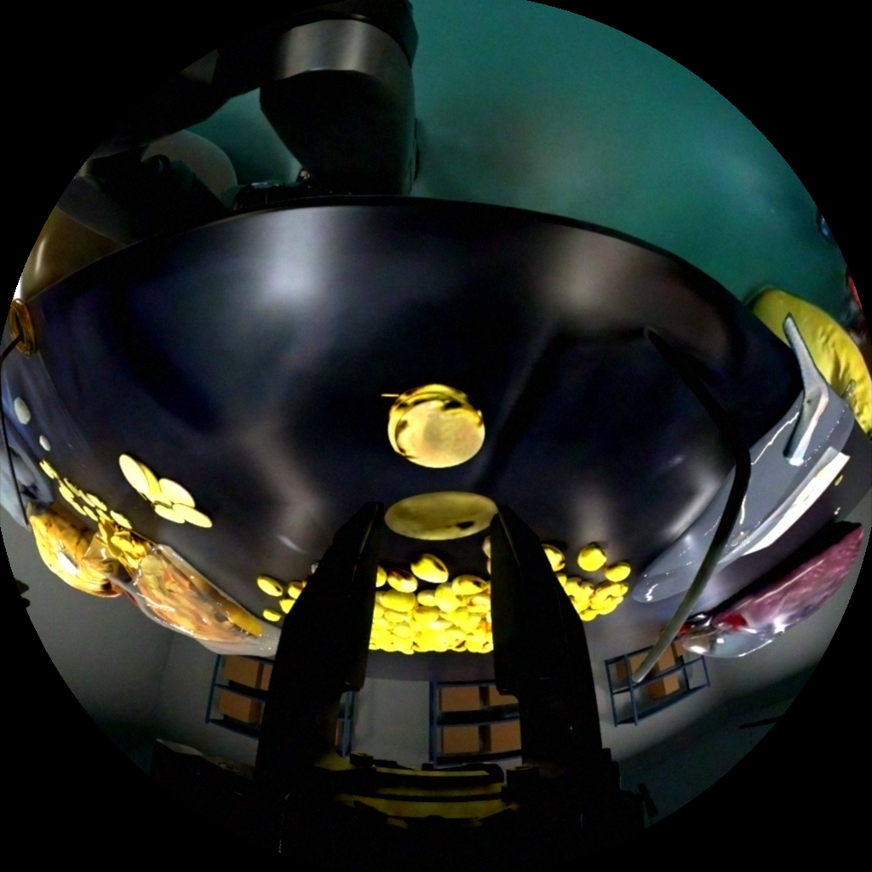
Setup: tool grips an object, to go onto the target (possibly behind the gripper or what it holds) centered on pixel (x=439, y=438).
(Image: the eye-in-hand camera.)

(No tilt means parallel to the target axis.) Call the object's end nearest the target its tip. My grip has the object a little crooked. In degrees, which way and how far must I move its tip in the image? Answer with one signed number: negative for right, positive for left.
-3°
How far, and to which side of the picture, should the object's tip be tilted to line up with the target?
3° to the right
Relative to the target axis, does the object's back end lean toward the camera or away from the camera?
away
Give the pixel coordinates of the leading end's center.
(441, 513)
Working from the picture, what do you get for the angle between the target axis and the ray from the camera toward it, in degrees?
42 degrees
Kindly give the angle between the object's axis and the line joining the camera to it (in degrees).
67 degrees
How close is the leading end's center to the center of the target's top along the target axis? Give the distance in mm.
33.4 mm
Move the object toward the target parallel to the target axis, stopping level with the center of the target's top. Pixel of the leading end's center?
(439, 437)
